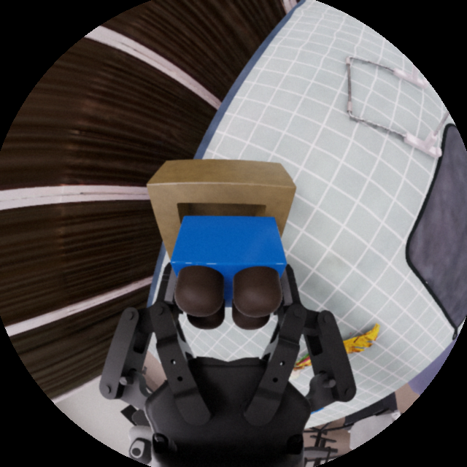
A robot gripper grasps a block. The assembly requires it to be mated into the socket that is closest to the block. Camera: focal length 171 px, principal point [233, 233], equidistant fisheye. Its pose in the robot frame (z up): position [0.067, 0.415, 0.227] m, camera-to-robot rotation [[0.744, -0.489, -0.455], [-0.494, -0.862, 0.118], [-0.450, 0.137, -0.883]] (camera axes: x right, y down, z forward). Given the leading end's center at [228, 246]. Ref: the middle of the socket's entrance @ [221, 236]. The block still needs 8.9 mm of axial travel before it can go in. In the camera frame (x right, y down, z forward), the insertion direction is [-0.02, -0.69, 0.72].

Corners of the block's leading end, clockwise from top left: [183, 215], [275, 216], [261, 268], [195, 267]
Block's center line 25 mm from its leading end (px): [228, 274]
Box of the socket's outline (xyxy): [176, 202, 266, 260]
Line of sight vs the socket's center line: 45 deg
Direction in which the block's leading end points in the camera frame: [-0.01, -0.70, 0.71]
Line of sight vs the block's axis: 49 deg
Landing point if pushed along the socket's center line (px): [229, 238]
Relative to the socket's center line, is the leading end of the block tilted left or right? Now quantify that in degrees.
0 deg
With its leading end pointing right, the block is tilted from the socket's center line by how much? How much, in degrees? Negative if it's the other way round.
0
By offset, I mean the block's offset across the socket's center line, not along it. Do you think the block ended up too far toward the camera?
No
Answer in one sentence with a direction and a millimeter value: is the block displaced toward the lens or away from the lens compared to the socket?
It is displaced 3 mm away from the lens.
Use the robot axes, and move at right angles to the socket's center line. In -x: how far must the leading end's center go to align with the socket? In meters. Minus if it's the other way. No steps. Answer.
0.003
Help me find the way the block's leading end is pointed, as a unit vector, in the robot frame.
[0.01, 0.69, -0.72]
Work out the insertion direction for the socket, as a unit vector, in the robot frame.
[0.00, 0.69, -0.72]
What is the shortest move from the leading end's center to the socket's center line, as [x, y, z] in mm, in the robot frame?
[-2.5, 4.7, 4.5]
